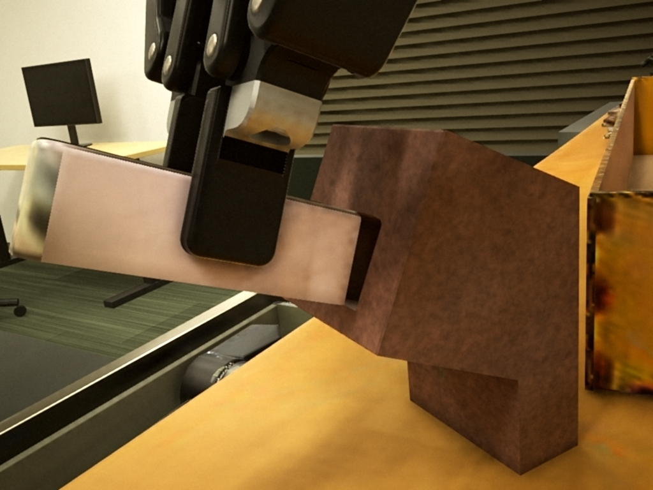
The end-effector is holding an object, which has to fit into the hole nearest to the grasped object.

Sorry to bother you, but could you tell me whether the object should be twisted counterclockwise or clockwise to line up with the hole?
Clockwise
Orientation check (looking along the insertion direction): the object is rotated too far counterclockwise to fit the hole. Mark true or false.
True
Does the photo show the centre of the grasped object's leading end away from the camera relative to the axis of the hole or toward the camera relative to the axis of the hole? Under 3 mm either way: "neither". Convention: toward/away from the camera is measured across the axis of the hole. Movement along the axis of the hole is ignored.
neither
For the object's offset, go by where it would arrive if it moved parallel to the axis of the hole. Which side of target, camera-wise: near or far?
Near.
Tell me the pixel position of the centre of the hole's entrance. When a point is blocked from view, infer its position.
(352, 257)
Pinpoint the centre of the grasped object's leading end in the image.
(342, 256)
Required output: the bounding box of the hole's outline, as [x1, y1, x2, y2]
[323, 208, 383, 311]
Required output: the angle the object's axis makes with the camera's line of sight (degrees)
57.5
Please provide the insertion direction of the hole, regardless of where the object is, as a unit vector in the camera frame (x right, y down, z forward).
[0.83, 0.22, 0.51]
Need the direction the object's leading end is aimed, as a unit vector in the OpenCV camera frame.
[0.84, 0.17, 0.51]
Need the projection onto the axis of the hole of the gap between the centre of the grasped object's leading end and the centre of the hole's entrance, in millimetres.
4.4
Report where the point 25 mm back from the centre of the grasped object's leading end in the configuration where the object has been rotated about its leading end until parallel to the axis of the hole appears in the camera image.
(262, 235)
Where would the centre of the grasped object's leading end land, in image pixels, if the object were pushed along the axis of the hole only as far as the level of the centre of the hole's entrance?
(355, 260)
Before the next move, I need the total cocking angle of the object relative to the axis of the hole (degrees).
3.2
